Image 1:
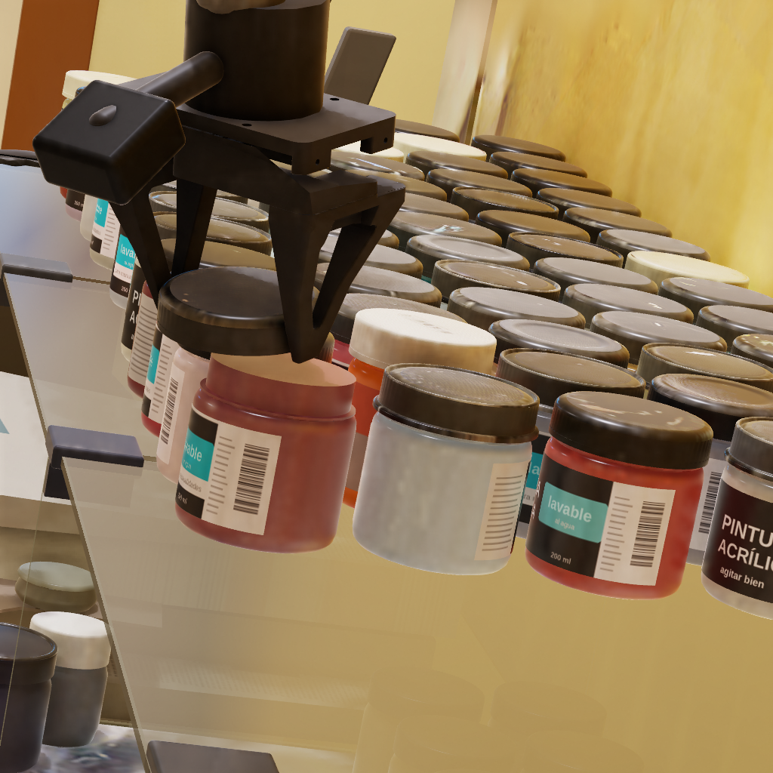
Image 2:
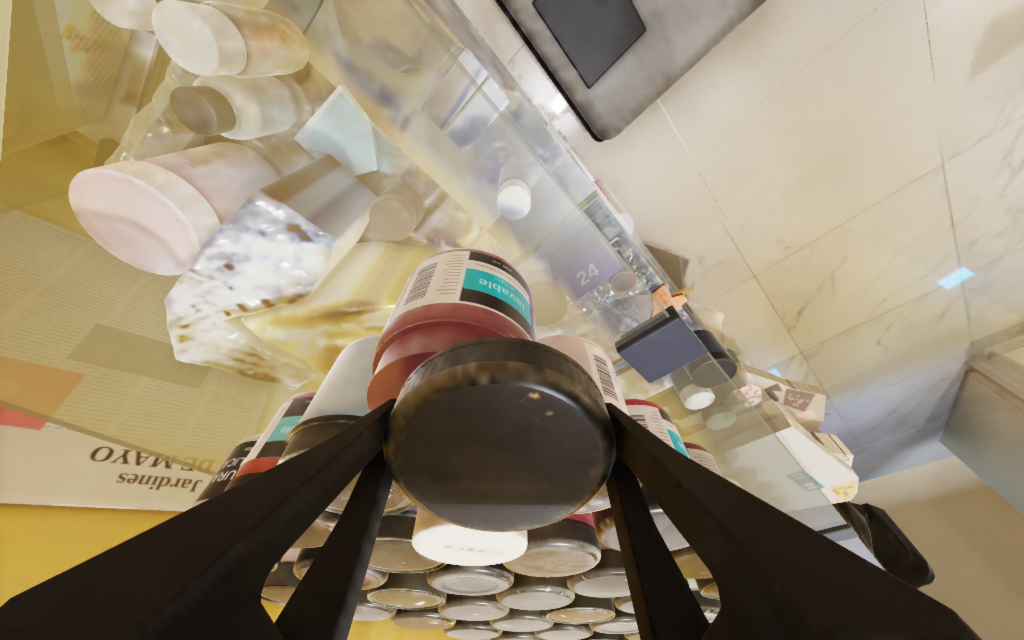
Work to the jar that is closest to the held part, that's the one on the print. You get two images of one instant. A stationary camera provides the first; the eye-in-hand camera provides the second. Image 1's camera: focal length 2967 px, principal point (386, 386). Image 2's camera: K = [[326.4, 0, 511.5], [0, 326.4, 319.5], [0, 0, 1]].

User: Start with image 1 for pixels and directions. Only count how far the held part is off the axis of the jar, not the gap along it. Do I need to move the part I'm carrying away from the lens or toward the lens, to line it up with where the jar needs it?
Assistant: I need to move it toward the lens.
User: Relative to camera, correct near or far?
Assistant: Near
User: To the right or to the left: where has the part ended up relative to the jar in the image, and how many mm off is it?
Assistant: To the left, 21 mm
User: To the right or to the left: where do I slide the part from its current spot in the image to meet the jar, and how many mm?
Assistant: To the right, 21 mm
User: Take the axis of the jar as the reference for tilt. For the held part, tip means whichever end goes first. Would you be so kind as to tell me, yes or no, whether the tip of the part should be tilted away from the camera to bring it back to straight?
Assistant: No
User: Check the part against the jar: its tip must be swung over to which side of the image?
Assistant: Left
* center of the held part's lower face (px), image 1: (240, 325)
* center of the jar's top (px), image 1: (283, 366)
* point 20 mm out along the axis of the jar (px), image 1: (292, 319)
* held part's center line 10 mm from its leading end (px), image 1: (241, 303)
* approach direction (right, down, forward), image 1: [-0.18, 0.96, 0.20]
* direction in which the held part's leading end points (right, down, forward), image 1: [-0.07, 0.93, 0.36]
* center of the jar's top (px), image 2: (450, 410)
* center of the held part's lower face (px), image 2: (501, 427)
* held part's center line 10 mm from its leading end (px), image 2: (500, 452)
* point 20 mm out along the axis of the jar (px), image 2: (441, 461)
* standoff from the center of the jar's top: 13 mm
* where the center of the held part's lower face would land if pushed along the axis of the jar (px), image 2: (502, 397)
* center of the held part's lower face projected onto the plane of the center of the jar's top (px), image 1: (235, 355)
